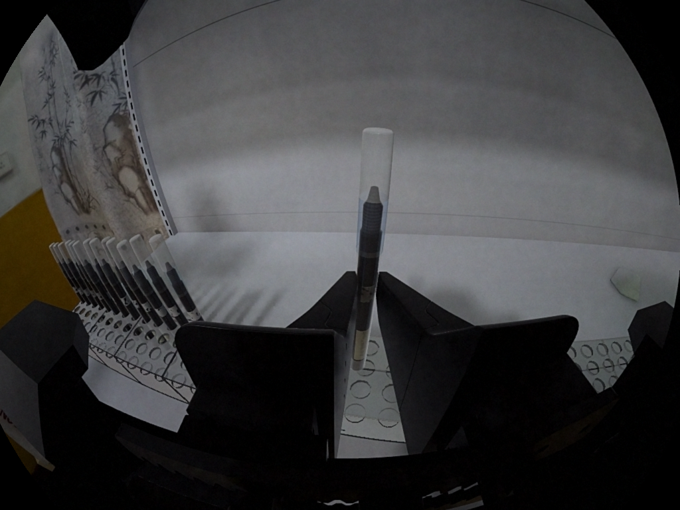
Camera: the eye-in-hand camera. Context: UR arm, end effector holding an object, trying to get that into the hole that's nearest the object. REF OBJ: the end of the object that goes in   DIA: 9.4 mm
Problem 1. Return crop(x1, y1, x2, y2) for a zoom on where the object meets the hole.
crop(310, 290, 410, 390)
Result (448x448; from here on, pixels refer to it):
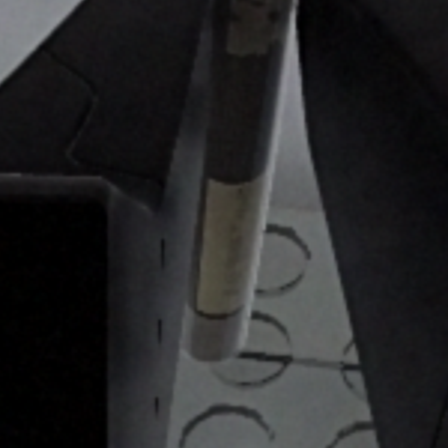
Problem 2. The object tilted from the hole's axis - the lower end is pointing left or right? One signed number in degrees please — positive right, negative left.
-6
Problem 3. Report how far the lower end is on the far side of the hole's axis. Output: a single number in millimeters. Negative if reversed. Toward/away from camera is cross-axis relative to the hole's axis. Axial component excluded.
1.1
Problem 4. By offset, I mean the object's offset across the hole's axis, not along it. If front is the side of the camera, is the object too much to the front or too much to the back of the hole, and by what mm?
Too much to the back, 1.1 mm.
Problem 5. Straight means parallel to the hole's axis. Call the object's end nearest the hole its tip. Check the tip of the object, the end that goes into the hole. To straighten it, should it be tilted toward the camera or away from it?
Toward the camera
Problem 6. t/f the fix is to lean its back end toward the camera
false
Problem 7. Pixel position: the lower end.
(210, 336)
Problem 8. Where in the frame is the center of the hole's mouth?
(248, 346)
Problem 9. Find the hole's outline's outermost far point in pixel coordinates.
(244, 311)
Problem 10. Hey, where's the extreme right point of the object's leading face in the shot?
(245, 335)
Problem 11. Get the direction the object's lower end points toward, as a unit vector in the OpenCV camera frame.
[-0.01, 0.81, 0.59]
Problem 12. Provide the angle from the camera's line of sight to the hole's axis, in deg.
31°
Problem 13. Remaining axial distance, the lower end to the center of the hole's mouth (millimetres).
1.9 mm
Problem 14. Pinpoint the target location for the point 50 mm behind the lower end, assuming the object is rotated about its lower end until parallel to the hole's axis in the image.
(183, 93)
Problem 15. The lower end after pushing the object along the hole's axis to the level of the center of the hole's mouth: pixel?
(211, 343)
